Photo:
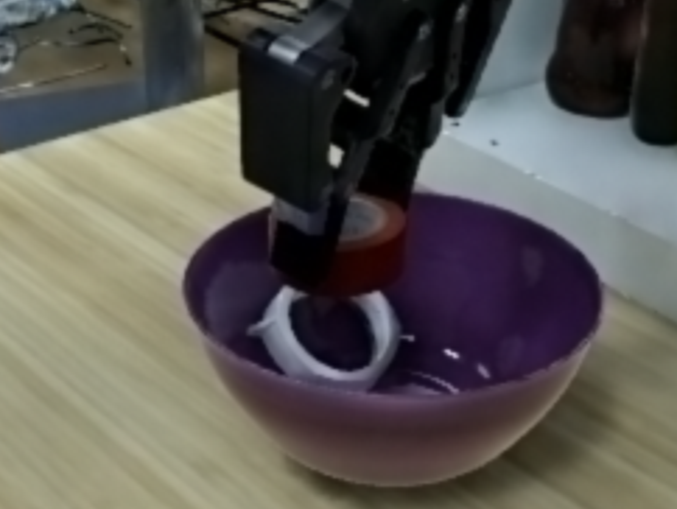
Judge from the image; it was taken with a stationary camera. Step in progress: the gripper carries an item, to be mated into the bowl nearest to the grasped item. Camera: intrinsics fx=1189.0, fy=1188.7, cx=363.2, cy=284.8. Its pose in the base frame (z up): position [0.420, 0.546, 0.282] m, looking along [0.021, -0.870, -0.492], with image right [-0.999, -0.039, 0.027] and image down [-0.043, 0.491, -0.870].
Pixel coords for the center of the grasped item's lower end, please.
(338, 263)

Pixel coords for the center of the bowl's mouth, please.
(393, 277)

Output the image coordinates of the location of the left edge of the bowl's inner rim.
(188, 270)

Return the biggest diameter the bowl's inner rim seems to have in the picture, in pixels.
413 px

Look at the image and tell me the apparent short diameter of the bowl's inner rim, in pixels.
203 px

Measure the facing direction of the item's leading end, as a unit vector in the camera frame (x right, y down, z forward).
[-0.01, 0.87, 0.50]

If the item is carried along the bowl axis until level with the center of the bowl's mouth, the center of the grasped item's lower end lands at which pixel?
(338, 267)

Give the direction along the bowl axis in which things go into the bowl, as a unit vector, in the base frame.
[0.00, 0.00, -1.00]

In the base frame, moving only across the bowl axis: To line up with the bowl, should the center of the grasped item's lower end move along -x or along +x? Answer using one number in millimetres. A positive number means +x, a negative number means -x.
-21

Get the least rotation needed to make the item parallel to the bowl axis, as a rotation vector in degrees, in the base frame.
[1, -1, 0]

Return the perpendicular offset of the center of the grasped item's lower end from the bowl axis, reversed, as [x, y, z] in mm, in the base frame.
[-20.9, 5.6, 0.0]

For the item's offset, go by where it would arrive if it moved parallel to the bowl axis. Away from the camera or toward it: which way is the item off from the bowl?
away

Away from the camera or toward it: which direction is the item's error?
Away from the camera.
